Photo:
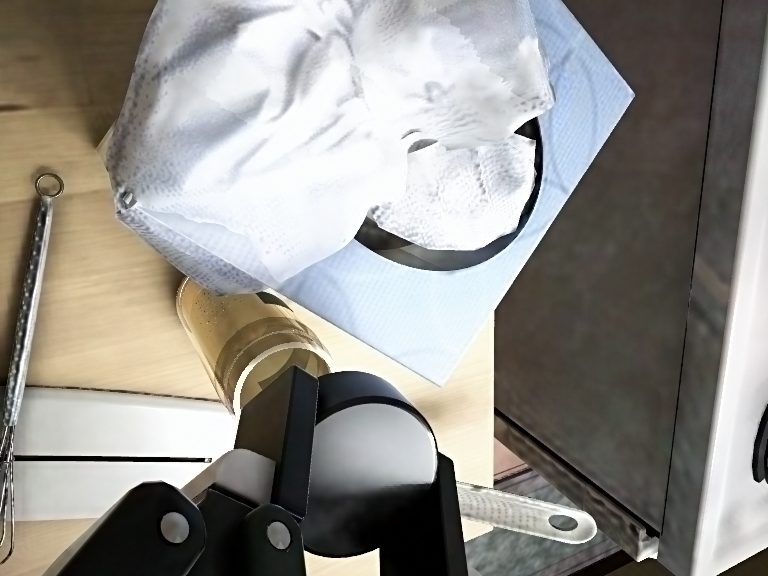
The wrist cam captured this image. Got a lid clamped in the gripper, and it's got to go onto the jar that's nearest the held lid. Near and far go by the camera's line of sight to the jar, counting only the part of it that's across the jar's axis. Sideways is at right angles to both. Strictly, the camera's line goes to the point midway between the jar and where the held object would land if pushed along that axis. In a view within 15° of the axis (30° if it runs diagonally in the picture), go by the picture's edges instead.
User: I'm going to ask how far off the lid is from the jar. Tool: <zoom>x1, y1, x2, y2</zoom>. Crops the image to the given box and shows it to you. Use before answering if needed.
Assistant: <zoom>90, 246, 420, 576</zoom>
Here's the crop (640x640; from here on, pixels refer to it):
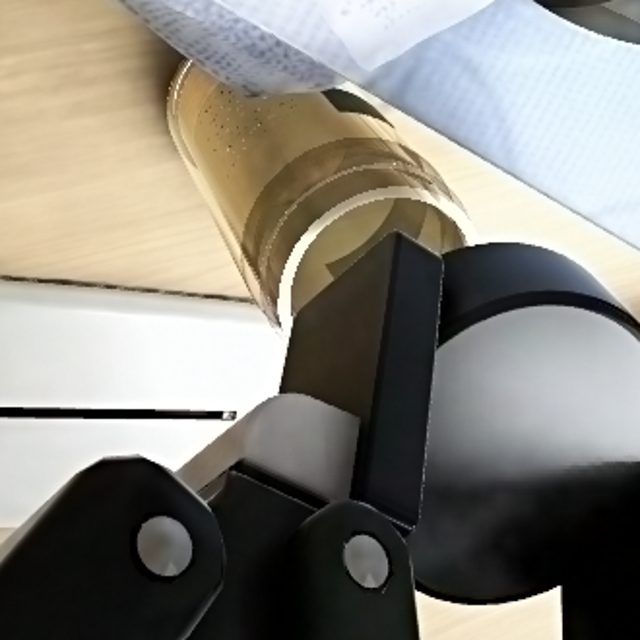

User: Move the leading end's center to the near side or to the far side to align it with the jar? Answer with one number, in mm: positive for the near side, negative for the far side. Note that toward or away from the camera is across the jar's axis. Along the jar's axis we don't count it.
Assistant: -10.9

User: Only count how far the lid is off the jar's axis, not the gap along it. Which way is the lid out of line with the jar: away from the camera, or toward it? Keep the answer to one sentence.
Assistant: It is out of line toward the camera.

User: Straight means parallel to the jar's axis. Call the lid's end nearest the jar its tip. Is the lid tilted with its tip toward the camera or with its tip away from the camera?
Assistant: It's tilted 4° with its tip away from the camera.

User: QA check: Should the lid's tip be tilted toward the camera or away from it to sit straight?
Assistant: The tip should be tilted 4° toward the camera.

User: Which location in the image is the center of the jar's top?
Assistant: (384, 286)

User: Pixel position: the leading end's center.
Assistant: (481, 391)

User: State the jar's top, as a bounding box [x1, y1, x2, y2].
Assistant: [280, 187, 481, 382]

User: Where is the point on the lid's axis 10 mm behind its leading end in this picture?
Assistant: (507, 429)

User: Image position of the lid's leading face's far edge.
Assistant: (556, 495)

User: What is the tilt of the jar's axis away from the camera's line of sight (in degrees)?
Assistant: 32

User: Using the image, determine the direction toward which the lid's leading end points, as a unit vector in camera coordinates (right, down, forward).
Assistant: [-0.39, -0.24, 0.89]

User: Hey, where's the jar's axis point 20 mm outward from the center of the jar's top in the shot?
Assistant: (424, 341)

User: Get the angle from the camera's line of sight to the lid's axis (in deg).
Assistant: 34

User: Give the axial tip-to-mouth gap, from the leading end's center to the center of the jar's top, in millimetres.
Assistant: 52.3

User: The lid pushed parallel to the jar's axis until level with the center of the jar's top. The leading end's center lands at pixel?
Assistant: (363, 233)

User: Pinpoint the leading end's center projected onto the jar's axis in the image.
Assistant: (505, 455)

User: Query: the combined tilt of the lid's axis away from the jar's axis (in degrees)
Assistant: 5
